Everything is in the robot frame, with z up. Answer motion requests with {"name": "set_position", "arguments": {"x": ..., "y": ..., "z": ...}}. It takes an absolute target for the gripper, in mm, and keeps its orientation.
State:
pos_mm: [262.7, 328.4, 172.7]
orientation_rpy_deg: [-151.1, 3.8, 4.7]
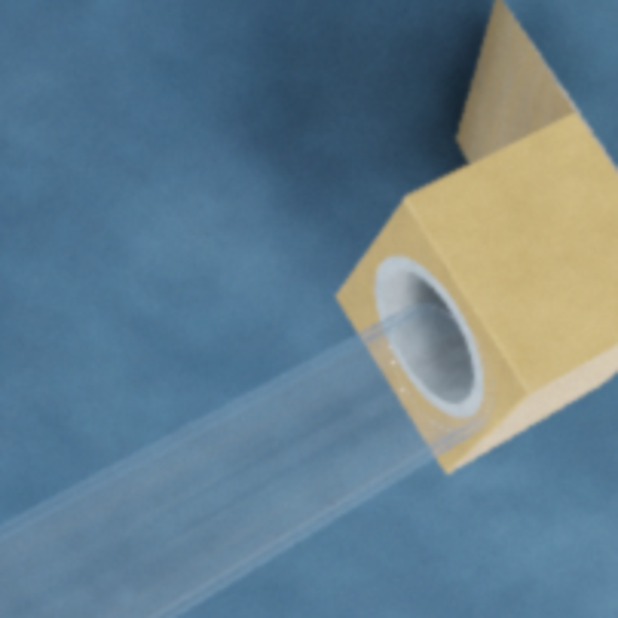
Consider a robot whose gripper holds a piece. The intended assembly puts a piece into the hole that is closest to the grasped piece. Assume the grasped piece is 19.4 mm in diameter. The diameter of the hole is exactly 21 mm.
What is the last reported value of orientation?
[-151.1, 3.8, 4.7]

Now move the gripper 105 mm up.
{"name": "set_position", "arguments": {"x": 262.7, "y": 328.4, "z": 277.7}}
